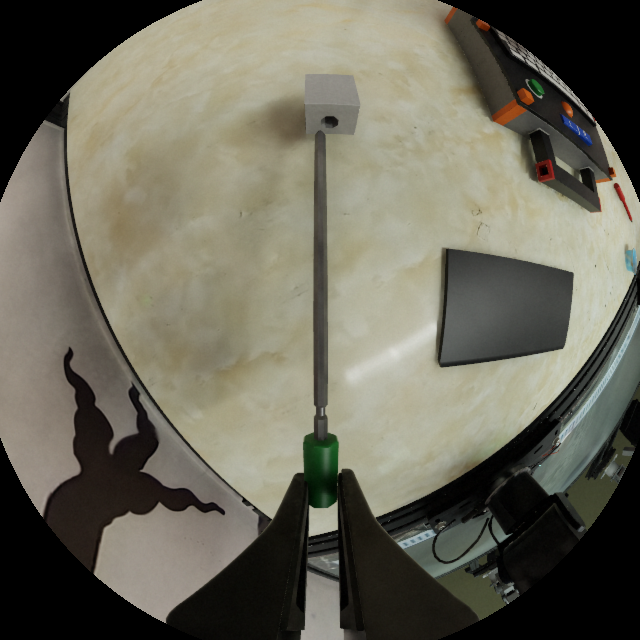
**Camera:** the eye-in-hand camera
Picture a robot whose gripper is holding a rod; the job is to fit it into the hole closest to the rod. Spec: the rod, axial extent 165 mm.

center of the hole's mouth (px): [329, 122]
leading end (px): [320, 131]
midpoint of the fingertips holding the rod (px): [320, 482]
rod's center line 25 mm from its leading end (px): [320, 167]
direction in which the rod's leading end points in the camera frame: [0.00, -1.00, 0.05]
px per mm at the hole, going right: 2.1
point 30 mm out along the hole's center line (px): [332, 165]
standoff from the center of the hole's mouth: 5.7 mm
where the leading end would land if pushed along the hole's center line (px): [319, 124]
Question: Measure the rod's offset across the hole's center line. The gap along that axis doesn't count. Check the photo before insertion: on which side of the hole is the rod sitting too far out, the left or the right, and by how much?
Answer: The left, 4.8 mm
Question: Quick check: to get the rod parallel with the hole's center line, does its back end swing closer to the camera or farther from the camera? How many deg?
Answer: 1 deg farther
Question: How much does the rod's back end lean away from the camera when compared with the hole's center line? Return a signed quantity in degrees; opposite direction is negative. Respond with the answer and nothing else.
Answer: -1
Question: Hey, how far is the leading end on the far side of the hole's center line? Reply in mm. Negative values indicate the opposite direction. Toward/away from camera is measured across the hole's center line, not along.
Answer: 1.3
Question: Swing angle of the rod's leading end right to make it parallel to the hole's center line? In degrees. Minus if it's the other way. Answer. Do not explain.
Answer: -1
